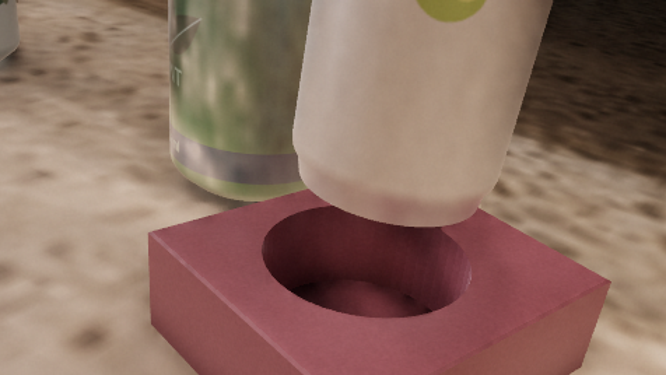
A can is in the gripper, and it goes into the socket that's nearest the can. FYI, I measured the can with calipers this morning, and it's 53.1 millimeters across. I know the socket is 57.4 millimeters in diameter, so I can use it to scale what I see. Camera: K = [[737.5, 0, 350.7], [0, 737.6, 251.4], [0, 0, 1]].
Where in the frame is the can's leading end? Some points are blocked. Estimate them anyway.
(388, 184)

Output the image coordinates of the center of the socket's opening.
(367, 255)

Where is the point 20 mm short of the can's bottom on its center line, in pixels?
(405, 111)

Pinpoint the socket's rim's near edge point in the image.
(357, 316)

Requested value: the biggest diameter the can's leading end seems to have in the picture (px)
183

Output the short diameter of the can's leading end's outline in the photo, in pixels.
74

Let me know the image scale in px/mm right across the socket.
3.7

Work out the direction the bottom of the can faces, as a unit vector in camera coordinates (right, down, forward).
[-0.18, 0.85, 0.49]

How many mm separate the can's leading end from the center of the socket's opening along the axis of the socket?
21.3 mm

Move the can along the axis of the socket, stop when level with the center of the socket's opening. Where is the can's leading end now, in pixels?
(377, 254)

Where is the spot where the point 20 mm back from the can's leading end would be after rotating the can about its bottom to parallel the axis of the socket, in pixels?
(400, 111)

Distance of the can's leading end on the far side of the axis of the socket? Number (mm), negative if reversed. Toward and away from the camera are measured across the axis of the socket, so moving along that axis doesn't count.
+1.4

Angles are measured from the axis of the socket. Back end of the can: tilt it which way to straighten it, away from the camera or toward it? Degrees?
Toward the camera, 2°

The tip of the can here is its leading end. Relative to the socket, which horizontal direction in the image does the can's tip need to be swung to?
Right

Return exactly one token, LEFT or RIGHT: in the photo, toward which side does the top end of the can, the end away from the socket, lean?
RIGHT

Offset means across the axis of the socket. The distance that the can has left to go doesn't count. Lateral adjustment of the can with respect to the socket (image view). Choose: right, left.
Left

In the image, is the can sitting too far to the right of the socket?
Yes
